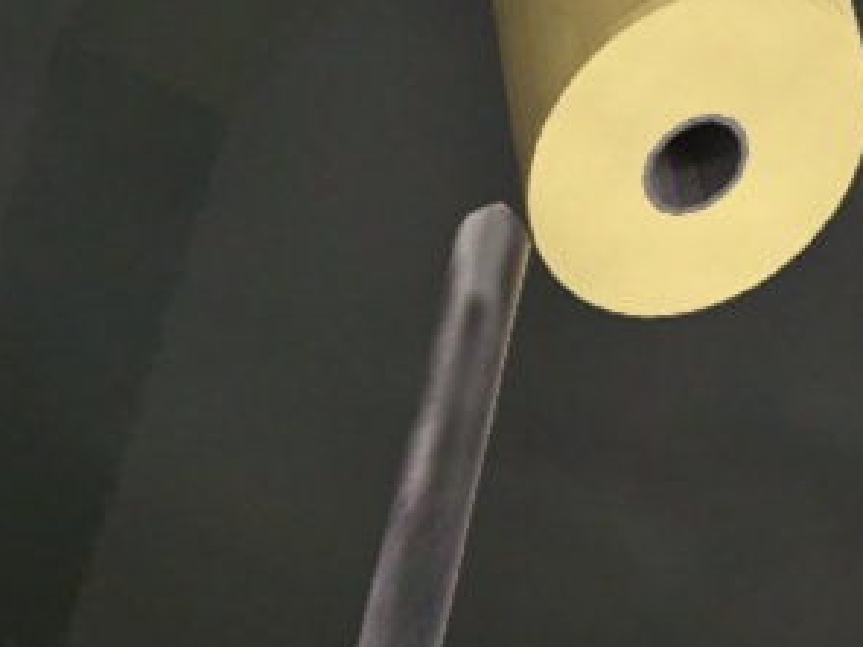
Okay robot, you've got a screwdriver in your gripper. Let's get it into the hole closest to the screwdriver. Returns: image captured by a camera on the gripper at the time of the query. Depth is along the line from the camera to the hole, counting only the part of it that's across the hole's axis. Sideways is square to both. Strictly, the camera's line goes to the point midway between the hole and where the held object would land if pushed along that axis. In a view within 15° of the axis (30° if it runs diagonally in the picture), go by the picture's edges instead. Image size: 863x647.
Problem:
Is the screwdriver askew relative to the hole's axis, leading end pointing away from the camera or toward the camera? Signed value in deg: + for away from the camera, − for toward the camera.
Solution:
6
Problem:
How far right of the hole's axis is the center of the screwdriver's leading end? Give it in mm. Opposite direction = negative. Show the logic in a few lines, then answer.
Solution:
Leading end at [500, 203], hole at [695, 165]
Gap along the axis ≈ 5.2 mm
Pushed straight in, it lands at [490, 131]
Its miss has a component of 199.7 px left
Scale that way ≈ 20.48 px/mm
Offset = 199.7 / 20.48 = 9.8 mm
So: -9.8
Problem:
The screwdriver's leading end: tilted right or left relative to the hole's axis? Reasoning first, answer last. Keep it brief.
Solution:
Leading end at [500, 203]
20 mm back along its center line: [436, 497]
If it were straight, that would be at [546, 508]
The difference has a component of 104.3 px left
At about 22.06 px/mm, that's 104.3 / 22.06 = 4.7 mm
Its rear end leans asin(4.7 / 20) = 14° that way, so its leading end points right
So: Right
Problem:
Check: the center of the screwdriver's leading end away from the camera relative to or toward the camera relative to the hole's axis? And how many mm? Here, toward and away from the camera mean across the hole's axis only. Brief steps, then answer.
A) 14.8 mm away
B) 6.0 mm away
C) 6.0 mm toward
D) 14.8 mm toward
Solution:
Leading end at [500, 203], hole at [695, 165]
Gap along the axis ≈ 5.2 mm
Pushed straight in, it lands at [490, 131]
Its miss has a component of 107.0 px toward the camera
Scale that way ≈ 17.77 px/mm
Offset = 107.0 / 17.77 = 6.0 mm
So: C
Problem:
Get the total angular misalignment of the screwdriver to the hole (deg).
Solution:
15 degrees
